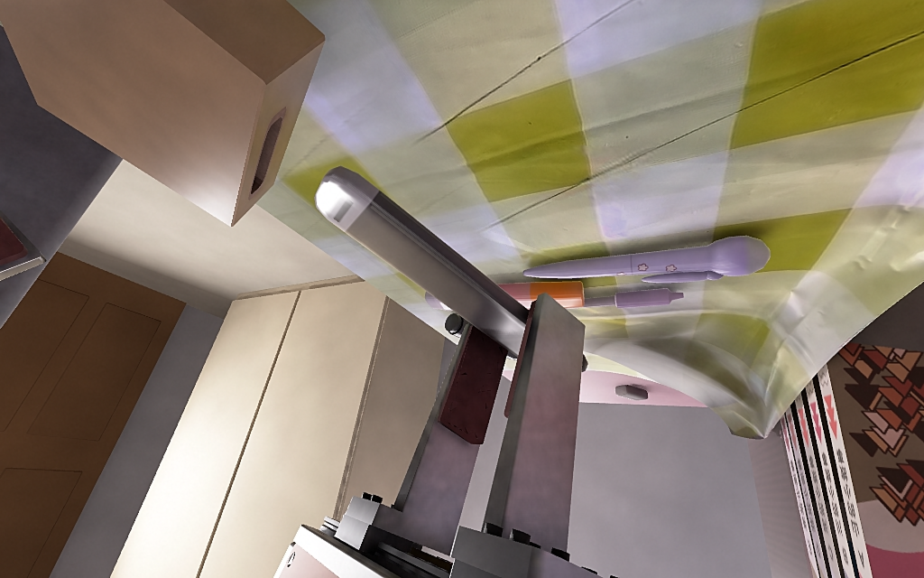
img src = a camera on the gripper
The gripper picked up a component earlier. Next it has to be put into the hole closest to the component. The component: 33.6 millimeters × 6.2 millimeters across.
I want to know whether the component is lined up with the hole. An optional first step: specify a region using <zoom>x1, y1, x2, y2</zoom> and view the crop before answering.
<zoom>80, 0, 550, 470</zoom>
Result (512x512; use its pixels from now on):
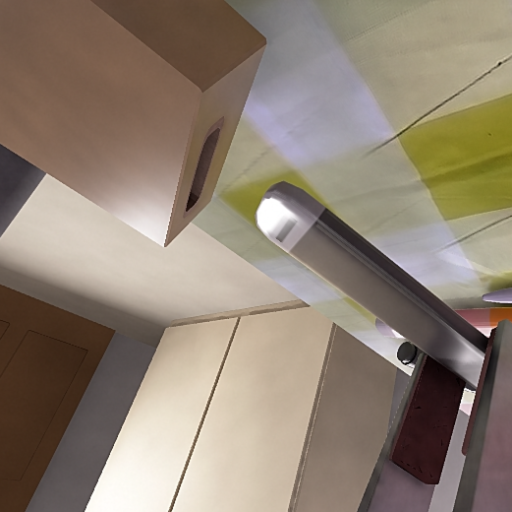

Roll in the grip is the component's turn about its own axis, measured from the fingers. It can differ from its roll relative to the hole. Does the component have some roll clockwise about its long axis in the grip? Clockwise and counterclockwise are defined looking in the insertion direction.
no

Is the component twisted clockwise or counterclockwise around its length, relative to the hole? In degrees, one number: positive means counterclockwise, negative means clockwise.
11.6

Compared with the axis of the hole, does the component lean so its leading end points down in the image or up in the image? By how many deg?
up, 0.8°

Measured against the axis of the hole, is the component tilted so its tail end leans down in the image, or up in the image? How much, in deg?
down, 0.8°

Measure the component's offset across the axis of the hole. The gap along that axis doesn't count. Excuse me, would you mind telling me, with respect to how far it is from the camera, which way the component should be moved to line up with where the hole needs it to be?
Nearer the camera

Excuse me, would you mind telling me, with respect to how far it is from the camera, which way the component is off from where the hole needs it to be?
Too far from the camera

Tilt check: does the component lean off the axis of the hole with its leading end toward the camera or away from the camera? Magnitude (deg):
toward, 0.2°
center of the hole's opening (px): (201, 174)
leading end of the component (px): (262, 200)
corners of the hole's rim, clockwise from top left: (204, 139), (222, 123), (198, 200), (183, 215)
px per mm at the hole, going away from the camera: 1.0
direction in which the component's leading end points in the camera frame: [-0.74, -0.57, -0.35]
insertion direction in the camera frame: [-0.75, -0.56, -0.35]
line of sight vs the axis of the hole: 77.8°
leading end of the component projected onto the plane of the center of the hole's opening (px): (212, 163)
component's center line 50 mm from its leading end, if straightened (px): (397, 300)
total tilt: 0.8°
